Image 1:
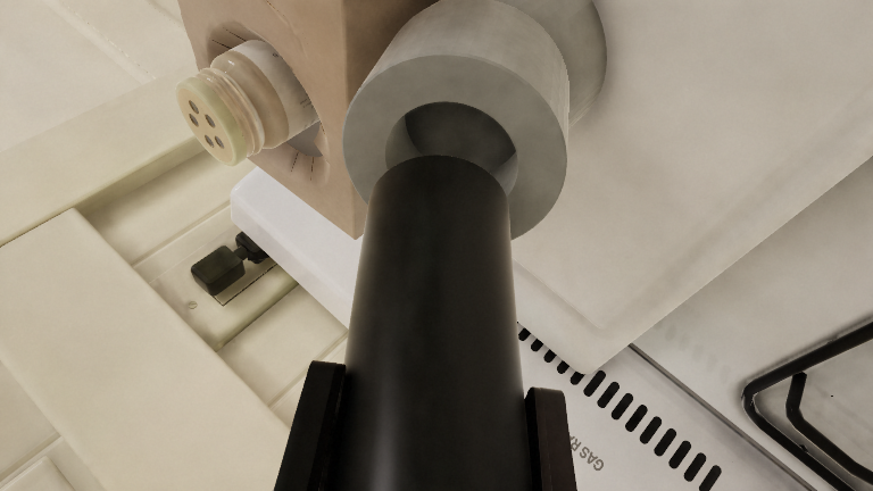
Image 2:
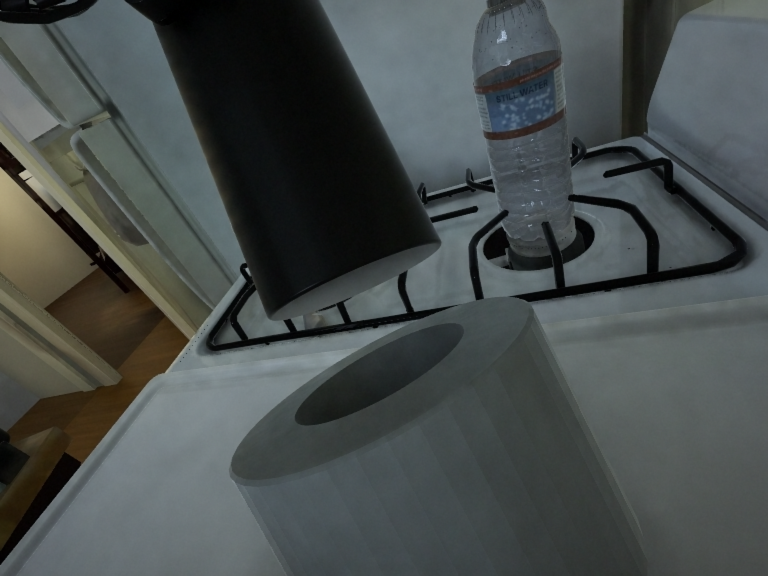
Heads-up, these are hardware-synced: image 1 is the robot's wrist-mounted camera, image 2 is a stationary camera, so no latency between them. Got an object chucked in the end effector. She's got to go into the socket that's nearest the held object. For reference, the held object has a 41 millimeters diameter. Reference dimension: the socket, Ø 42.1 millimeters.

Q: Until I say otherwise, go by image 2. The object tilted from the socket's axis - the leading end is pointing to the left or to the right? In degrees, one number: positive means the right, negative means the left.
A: -4
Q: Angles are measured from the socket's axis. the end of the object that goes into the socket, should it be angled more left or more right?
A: right
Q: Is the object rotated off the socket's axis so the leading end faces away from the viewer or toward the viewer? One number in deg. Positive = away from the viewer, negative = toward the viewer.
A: -9
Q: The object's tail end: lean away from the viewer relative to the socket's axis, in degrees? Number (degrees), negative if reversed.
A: +9
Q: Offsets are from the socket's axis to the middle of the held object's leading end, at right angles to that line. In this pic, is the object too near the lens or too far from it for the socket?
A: Too near
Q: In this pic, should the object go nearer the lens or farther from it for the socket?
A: Farther
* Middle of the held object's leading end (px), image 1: [438, 212]
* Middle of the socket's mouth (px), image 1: [450, 164]
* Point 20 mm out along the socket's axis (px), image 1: [438, 201]
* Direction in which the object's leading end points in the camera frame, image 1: [0.03, -0.68, 0.73]
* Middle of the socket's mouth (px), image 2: [379, 367]
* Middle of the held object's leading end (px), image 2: [358, 285]
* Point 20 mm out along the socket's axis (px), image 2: [338, 290]
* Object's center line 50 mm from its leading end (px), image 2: [273, 94]
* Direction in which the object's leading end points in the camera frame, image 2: [0.41, 0.91, -0.10]
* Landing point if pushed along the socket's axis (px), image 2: [397, 359]
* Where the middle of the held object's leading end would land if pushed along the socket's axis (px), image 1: [449, 176]
